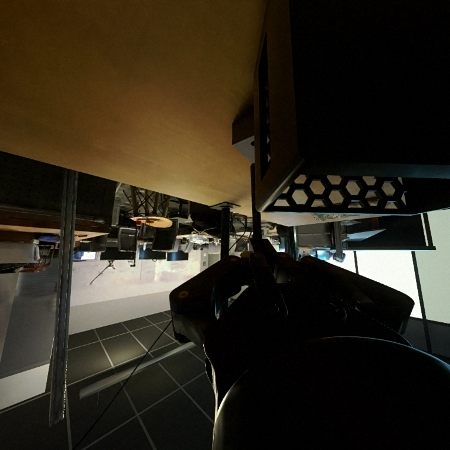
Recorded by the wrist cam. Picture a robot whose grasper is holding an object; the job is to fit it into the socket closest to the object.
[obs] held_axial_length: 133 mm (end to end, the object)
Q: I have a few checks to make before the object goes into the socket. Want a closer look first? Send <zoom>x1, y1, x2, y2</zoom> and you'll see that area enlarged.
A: <zoom>200, 110, 300, 210</zoom>
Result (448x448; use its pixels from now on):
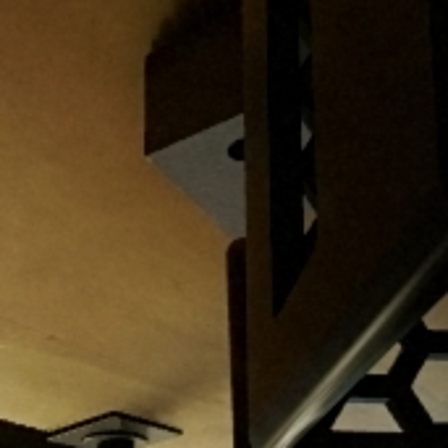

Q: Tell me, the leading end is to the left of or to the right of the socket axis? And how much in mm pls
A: left, 1.5 mm

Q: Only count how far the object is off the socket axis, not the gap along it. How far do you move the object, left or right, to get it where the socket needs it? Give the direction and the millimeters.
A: 1.5 mm right

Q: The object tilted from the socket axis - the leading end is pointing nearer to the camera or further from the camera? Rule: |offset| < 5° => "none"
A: further

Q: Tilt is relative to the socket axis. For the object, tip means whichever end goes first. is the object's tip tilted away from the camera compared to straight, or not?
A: yes

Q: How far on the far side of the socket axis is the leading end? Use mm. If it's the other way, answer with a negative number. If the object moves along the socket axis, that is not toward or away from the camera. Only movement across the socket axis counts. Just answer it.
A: 0.7

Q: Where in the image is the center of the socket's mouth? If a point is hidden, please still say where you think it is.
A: (246, 149)

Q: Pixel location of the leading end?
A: (242, 245)

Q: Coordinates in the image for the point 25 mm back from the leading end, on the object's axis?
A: (246, 324)

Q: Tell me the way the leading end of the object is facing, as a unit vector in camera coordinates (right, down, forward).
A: [0.01, -0.95, 0.31]

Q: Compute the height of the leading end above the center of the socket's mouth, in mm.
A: 28.4 mm

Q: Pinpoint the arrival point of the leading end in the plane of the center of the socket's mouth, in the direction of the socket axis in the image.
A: (240, 151)
